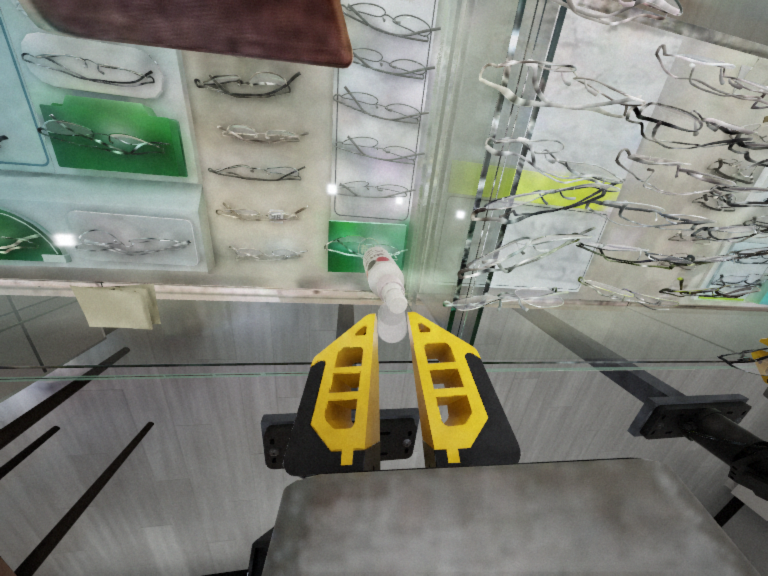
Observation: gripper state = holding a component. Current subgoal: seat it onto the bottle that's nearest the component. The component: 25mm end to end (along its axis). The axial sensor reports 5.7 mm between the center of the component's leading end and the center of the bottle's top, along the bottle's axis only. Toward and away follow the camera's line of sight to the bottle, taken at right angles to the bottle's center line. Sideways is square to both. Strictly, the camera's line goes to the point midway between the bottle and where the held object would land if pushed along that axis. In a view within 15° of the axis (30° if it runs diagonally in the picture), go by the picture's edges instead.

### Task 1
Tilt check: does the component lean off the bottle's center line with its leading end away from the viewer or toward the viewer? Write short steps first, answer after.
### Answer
If it were straight, the component would be seen about 29° from end-on
It's seen about 20° from end-on
Its tail end leans 29 - 20 = 9° toward the viewer, so its leading end points away from the viewer
Final answer: Away
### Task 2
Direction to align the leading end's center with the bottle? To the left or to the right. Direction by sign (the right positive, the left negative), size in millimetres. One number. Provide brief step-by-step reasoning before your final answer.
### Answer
Leading end at [391, 313], bottle at [398, 305]
Gap along the axis ≈ 5.7 mm
Pushed straight on, it lands at [389, 309]
Its miss has a component of 9.0 px to the left
Scale that way ≈ 1.57 px/mm
Offset = 9.0 / 1.57 = 5.7 mm
Final answer: 5.7
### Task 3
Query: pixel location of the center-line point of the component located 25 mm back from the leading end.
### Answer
[392, 330]
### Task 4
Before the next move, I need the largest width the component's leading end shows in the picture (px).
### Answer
27 px
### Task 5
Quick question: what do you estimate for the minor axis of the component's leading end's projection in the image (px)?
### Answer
25 px
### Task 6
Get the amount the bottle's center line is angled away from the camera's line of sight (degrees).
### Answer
28 degrees
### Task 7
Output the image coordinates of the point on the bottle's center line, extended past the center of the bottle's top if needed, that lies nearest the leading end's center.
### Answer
[399, 309]
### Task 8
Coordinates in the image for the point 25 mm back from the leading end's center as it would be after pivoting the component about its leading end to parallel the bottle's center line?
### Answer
[399, 335]
